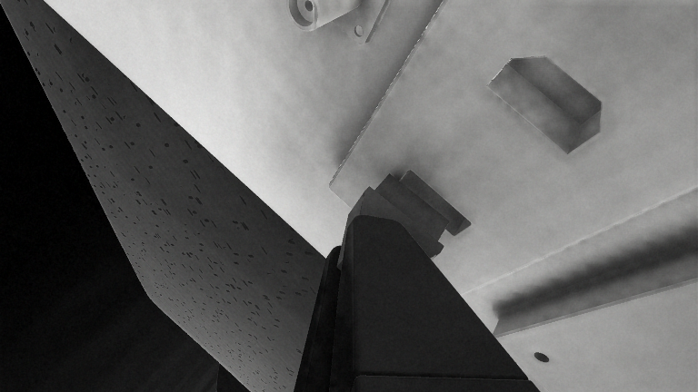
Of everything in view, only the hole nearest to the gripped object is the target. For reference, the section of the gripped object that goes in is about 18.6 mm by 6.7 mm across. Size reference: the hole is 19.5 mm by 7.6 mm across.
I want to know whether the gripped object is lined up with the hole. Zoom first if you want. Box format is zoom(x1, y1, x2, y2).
zoom(280, 140, 470, 330)
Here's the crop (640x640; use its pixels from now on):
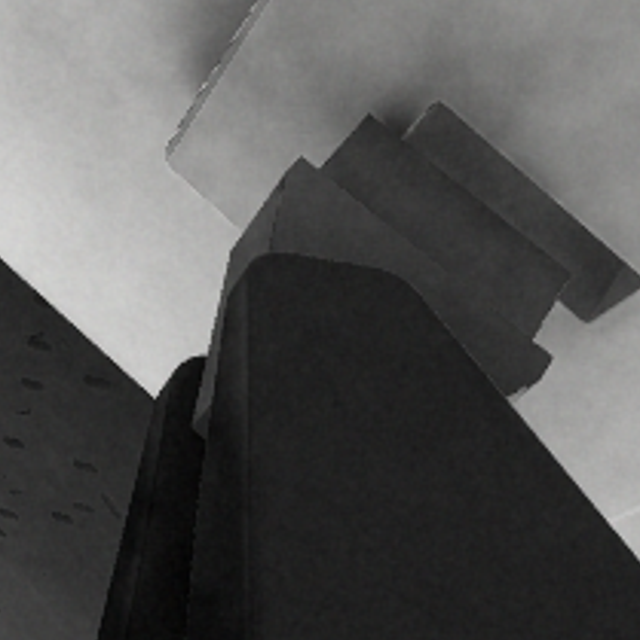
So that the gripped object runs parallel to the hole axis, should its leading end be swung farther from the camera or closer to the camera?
closer
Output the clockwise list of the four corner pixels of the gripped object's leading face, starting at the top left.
[369, 113], [572, 273], [522, 320], [329, 166]
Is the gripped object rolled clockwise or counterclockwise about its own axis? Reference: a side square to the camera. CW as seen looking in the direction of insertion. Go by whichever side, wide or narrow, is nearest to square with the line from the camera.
clockwise
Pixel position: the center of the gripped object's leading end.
[446, 218]
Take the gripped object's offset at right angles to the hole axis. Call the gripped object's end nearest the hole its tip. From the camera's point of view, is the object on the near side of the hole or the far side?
The far side.
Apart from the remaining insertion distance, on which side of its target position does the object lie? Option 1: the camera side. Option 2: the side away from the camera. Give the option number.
2
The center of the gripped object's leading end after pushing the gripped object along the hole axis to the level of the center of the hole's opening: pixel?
[458, 204]
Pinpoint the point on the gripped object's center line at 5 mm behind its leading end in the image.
[418, 256]
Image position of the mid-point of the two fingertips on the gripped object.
[286, 335]
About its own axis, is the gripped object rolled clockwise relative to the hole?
no
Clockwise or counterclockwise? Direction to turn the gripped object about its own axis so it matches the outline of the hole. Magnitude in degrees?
clockwise, 3°
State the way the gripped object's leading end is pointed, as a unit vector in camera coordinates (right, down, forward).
[0.51, -0.53, 0.68]
